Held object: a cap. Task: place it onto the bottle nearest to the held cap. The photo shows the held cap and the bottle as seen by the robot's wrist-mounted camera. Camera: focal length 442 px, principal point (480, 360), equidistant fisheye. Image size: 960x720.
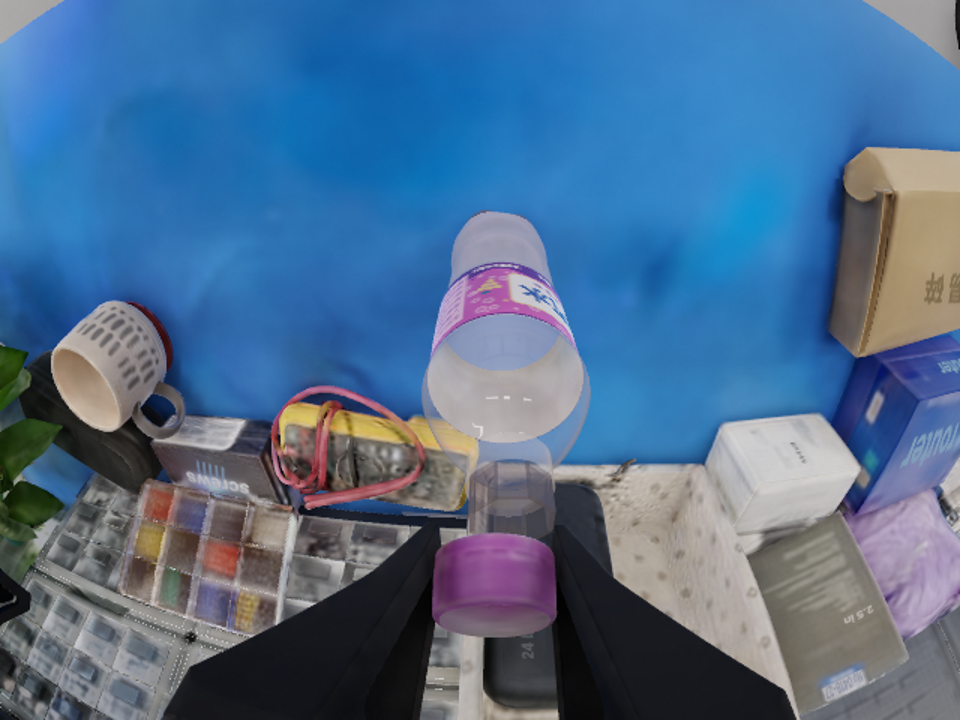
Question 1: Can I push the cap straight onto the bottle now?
Not yet. Tilt the cap's rear end 5° toward the camera, pivoting on its leading end. Shift the cap 4.7 mm right. Then guide it straight on.
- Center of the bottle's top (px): (511, 522)
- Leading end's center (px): (494, 560)
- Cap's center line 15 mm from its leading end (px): (494, 615)
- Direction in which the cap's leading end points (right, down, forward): [0.02, -0.62, 0.79]
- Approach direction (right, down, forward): [0.01, -0.54, 0.84]
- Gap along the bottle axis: 12.0 mm
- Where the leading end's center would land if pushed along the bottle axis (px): (494, 523)
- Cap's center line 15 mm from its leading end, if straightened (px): (494, 613)
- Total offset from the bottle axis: 4.7 mm
